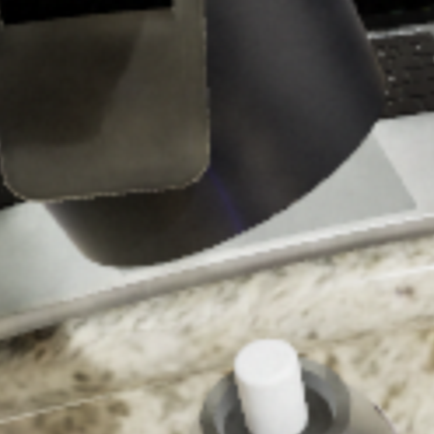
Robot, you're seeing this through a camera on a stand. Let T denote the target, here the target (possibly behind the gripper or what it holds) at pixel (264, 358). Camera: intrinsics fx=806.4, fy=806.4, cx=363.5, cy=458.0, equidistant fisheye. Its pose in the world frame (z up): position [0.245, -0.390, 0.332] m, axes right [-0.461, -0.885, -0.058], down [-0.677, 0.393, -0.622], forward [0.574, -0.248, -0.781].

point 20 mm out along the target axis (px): [246, 272]
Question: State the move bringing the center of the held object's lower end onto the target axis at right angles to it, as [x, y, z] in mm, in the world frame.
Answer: [0.4, -0.3, 0.0]
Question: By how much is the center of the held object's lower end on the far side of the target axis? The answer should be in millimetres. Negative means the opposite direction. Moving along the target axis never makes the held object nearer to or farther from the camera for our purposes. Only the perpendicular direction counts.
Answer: 0
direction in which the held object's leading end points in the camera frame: [0.35, 0.55, 0.76]
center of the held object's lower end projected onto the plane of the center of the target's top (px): [263, 359]
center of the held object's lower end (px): [221, 145]
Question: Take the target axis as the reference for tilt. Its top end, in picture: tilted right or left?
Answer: left
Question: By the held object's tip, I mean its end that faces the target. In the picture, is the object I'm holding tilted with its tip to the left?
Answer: No
